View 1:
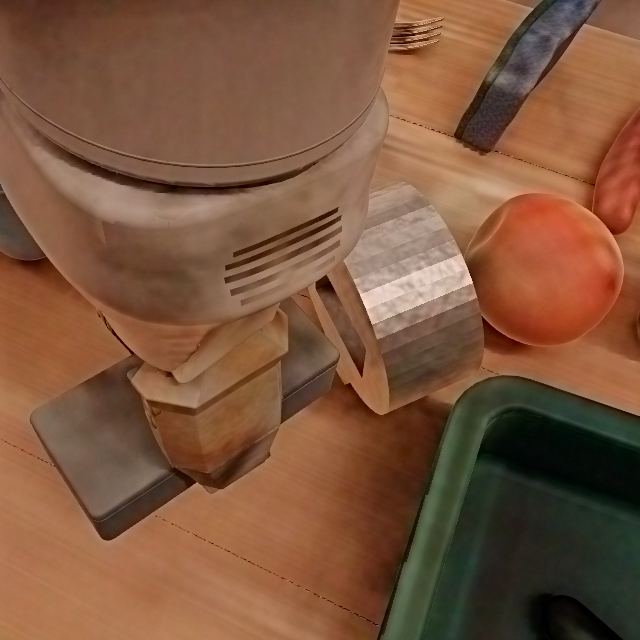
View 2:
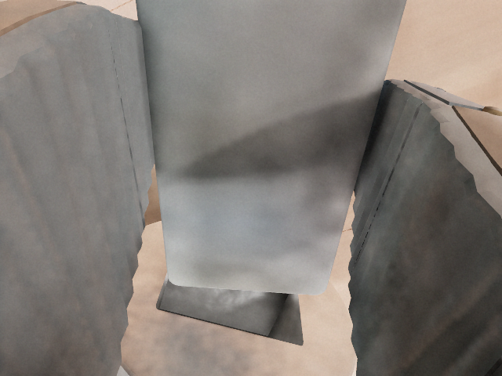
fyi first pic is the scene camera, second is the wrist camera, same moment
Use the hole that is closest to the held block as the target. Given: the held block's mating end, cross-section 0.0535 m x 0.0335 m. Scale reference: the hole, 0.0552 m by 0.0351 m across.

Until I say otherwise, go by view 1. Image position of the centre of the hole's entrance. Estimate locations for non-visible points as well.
(338, 316)

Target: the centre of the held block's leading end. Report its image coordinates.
(303, 331)

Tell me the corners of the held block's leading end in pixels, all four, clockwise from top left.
(273, 275), (343, 352), (332, 386), (268, 313)

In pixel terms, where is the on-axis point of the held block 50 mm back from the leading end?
(216, 386)

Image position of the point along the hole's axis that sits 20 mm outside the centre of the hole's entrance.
(300, 332)

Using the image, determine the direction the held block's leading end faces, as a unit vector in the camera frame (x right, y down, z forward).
[0.77, -0.48, 0.42]

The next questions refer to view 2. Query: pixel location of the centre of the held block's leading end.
(248, 256)

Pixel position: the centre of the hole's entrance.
(234, 293)

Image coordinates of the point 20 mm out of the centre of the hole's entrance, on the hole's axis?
(250, 254)

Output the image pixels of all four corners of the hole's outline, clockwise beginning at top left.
(175, 247), (296, 280), (304, 346), (154, 308)

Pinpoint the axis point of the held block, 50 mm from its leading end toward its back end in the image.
(258, 138)

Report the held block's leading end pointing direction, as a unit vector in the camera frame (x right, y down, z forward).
[-0.06, 0.80, 0.60]

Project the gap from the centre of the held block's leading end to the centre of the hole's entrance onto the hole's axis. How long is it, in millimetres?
18.7 mm

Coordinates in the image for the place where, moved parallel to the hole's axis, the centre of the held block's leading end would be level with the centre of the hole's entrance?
(234, 291)

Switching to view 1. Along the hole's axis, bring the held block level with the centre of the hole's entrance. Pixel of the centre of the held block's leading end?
(338, 317)

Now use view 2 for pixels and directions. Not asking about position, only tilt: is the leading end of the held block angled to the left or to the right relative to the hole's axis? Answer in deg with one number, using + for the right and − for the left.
+11.9

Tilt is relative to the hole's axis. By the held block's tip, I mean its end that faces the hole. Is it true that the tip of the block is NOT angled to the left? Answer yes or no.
yes

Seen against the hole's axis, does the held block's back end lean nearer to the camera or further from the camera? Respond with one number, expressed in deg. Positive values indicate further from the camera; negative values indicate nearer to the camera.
-12.4

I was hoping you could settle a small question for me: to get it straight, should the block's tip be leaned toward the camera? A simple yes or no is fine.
Yes

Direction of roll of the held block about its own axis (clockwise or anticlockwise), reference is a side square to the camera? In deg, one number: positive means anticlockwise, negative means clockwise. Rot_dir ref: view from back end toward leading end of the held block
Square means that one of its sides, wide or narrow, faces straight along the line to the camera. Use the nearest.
+0.9
